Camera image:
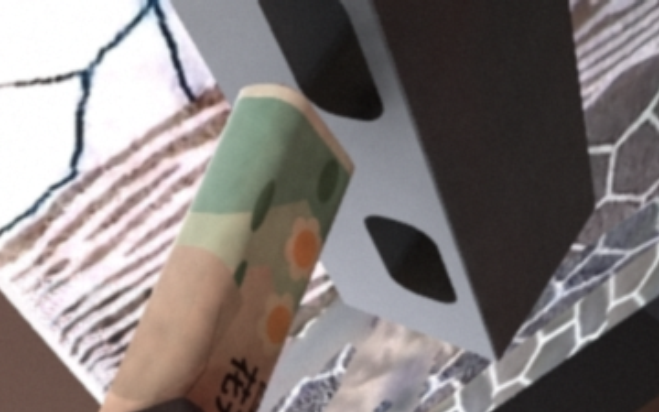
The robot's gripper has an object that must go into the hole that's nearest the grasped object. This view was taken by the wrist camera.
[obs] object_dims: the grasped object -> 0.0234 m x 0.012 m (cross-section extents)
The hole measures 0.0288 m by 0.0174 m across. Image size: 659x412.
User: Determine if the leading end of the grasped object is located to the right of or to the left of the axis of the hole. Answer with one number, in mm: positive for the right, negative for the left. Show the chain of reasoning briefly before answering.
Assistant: Leading end at (300, 129), hole at (321, 54)
Gap along the axis ≈ 13.6 mm
Pushed straight in, it lands at (348, 63)
Its miss has a component of 26.9 px to the right
Scale that way ≈ 6.38 px/mm
Offset = 26.9 / 6.38 = 4.2 mm
Answer: +4.2
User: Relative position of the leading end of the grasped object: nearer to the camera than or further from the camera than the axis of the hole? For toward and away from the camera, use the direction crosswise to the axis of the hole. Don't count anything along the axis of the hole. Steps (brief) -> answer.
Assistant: Leading end at (300, 129), hole at (321, 54)
Gap along the axis ≈ 13.6 mm
Pushed straight in, it lands at (348, 63)
Its miss has a component of 9.6 px nearer to the camera
Scale that way ≈ 3.58 px/mm
Offset = 9.6 / 3.58 = 2.7 mm
Answer: nearer
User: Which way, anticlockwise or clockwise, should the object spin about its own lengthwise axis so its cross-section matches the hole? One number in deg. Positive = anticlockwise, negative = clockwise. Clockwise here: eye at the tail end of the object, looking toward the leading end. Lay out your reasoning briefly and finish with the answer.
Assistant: Across its leading end, its midline runs from (269, 129) to (333, 128)
Matched to the hole, that would run from (268, 127) to (334, 130)
So it's rolled about 4° anticlockwise
Answer: -4
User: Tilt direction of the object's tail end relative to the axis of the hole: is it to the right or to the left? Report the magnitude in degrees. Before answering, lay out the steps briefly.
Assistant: Leading end at (300, 129)
30 mm back along its center line: (226, 303)
If it were straight, that would be at (188, 283)
The difference has a component of 42.7 px to the right
At about 6.82 px/mm, that's 42.7 / 6.82 = 6.3 mm
Its tail end leans asin(6.3 / 30) = 12° that way, so its leading end points to the left
Answer: right, 12°
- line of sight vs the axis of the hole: 59°
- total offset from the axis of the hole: 5.0 mm
